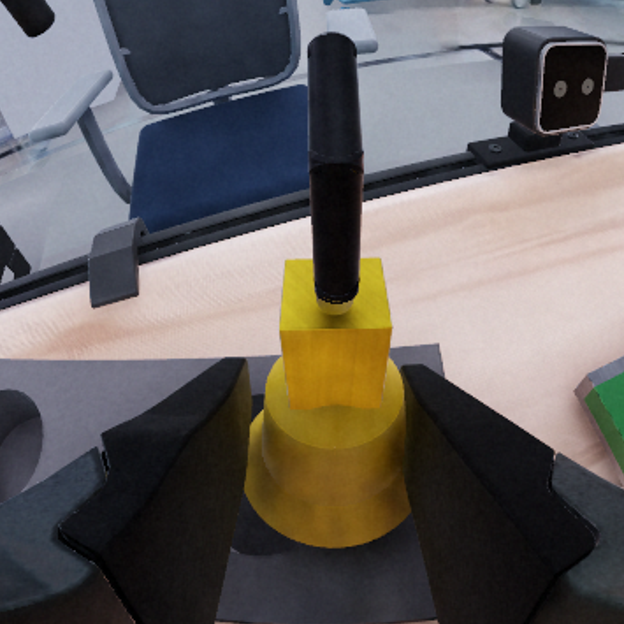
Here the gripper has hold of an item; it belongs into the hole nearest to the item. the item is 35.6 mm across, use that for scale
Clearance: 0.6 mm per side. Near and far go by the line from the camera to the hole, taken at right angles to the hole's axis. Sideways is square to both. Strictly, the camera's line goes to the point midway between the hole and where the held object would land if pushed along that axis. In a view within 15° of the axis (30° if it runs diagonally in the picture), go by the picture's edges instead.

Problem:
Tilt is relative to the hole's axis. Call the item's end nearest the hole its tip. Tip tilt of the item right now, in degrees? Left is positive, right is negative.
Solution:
+8°

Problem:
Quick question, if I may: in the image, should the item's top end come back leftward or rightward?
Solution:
It should come back 8° leftward.

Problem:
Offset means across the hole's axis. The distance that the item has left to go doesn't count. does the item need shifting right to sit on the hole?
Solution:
no

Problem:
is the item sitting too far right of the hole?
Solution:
yes

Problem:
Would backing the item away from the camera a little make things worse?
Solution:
No

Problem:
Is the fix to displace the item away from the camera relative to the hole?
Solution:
Yes

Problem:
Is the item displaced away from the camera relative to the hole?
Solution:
No

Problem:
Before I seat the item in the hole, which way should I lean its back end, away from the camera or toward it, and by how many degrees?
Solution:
Toward the camera, by 5 degrees.
